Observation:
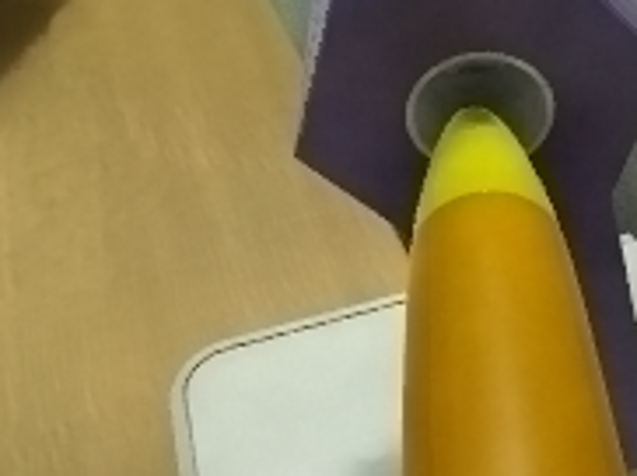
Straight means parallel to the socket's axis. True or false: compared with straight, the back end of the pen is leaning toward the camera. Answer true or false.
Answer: true

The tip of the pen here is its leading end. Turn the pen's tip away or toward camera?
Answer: toward

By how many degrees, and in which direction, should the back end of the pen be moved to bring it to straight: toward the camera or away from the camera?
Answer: 4°, away from the camera

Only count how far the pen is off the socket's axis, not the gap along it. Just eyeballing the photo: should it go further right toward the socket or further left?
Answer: It should go further right.
